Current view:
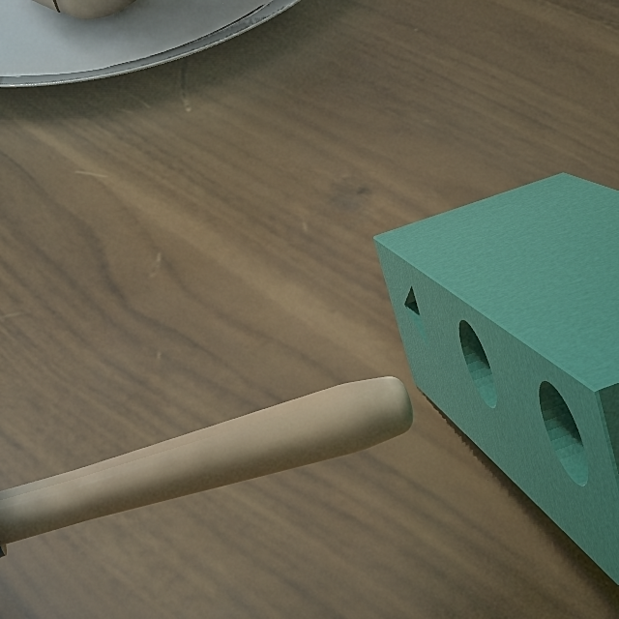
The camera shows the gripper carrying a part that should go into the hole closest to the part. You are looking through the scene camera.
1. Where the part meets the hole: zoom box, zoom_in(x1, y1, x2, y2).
zoom_in(120, 230, 500, 610)
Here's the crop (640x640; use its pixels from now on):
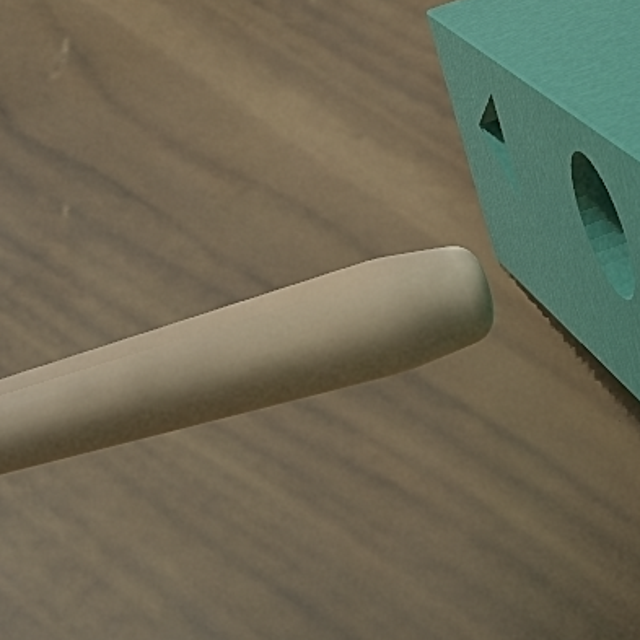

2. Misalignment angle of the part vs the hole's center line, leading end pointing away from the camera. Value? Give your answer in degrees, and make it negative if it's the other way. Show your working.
If it were straight, the part would be seen about 80° from end-on
It's seen about 79° from end-on
Its back end leans 80 - 79 = 1° closer to the camera, so its leading end points farther from the camera
Answer: 1
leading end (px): [484, 288]
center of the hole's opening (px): [602, 225]
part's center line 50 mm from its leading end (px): [147, 386]
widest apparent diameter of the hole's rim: 158 px
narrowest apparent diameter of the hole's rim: 36 px
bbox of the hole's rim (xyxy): [570, 151, 634, 299]
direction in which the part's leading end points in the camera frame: [0.95, -0.27, 0.14]
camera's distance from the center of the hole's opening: 33.0 cm
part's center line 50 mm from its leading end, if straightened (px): [153, 405]
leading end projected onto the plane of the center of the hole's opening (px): [604, 245]
